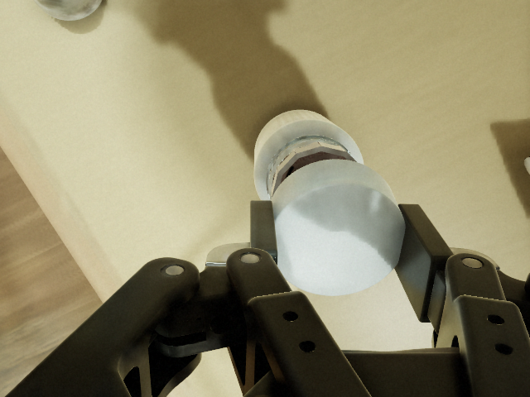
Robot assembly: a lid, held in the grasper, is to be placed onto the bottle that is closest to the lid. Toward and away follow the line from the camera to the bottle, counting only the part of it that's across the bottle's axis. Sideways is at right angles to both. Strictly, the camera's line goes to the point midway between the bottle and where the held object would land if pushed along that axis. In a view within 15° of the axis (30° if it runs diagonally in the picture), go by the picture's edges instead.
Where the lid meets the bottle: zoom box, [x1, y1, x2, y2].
[190, 90, 440, 340]
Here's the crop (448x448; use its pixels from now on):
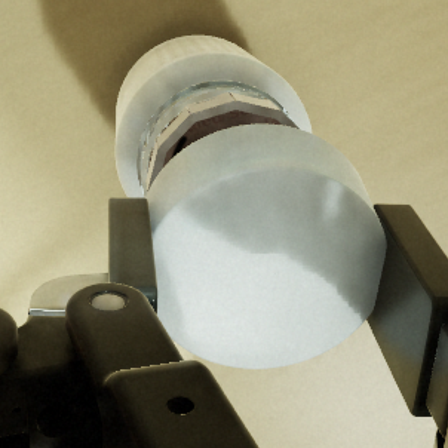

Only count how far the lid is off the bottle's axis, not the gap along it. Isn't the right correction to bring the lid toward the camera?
Yes

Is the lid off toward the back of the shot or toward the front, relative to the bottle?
Toward the back

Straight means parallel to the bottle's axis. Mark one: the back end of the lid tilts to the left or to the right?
left

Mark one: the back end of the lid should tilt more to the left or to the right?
right

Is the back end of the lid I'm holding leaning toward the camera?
No.

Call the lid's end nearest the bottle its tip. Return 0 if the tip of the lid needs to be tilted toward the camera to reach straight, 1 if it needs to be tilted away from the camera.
1

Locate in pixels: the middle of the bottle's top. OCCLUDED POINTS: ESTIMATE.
(236, 188)

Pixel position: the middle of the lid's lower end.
(253, 226)

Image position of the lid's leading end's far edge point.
(300, 305)

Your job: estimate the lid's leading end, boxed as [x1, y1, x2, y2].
[140, 123, 368, 316]

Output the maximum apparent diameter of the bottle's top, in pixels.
178 px

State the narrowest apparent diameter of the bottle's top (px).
167 px

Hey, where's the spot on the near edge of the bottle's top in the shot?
(195, 111)

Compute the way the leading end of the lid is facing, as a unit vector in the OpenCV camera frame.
[-0.01, -0.50, 0.86]

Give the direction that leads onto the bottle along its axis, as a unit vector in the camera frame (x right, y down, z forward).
[-0.02, -0.25, 0.97]

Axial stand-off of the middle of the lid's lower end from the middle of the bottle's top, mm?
21.8 mm

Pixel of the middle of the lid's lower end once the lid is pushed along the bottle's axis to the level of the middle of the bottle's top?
(238, 197)
